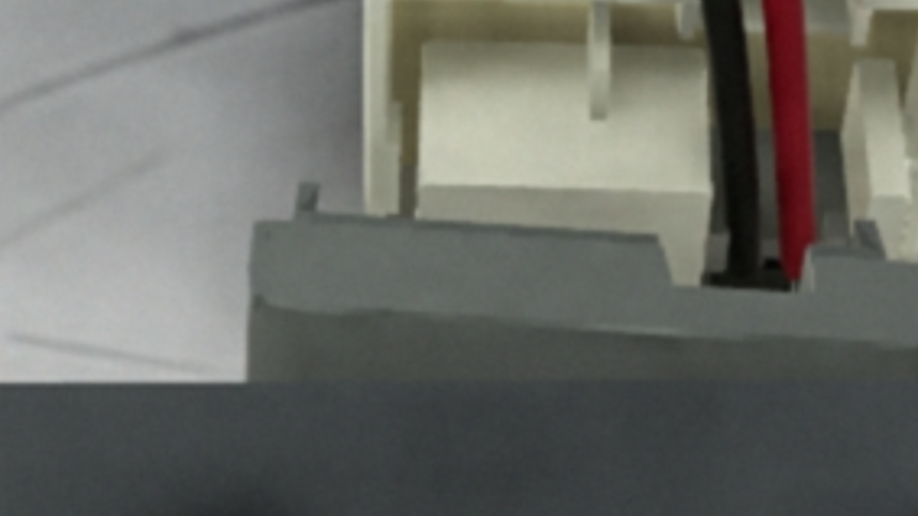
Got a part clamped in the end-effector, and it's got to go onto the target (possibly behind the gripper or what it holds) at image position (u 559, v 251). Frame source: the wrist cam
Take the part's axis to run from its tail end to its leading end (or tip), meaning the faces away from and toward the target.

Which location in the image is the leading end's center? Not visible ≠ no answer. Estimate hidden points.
(571,332)
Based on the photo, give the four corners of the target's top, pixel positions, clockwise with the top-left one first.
(413,183), (712,188), (697,316), (414,310)
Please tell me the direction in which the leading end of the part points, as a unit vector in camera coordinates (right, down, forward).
[0.02, -0.64, 0.77]
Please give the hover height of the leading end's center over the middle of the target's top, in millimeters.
12
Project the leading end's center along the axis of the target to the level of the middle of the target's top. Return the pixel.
(569,193)
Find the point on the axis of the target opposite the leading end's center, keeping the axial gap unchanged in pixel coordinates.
(560,389)
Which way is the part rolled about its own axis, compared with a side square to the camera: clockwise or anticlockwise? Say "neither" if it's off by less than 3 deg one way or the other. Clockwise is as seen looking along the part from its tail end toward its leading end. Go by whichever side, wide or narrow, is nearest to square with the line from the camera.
clockwise
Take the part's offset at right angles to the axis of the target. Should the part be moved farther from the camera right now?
Yes
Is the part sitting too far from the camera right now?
No
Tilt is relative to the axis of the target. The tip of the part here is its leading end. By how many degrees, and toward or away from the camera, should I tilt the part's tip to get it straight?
11.3 degrees, toward the camera.
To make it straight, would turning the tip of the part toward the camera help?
Yes
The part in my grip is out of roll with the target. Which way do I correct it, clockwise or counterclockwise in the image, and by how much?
Counterclockwise, by 3.0°.
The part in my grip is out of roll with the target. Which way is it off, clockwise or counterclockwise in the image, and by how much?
Clockwise, by 3.0°.
